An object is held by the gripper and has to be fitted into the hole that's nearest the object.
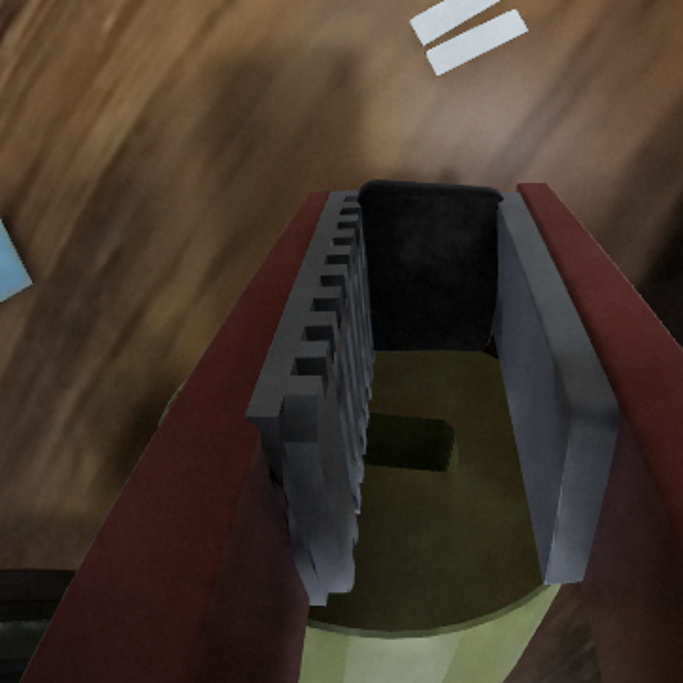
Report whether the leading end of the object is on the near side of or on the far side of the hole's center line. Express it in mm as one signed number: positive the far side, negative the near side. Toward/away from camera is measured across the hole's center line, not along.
+3.1

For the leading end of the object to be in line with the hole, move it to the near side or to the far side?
near side

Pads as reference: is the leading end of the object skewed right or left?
left

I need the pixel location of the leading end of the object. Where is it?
x=426, y=348

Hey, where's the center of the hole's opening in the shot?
x=379, y=438

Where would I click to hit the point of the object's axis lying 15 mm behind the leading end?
x=432, y=238

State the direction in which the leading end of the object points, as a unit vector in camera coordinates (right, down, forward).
[-0.04, 0.90, 0.43]

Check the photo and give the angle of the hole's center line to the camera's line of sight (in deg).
48

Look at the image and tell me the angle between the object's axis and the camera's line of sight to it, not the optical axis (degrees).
57

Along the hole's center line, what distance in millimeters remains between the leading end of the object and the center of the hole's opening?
13.8 mm

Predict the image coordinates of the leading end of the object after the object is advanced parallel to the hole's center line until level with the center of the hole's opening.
x=411, y=429

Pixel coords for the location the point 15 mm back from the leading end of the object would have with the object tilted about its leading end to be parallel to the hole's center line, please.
x=445, y=239

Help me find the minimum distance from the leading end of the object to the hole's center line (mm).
5.2
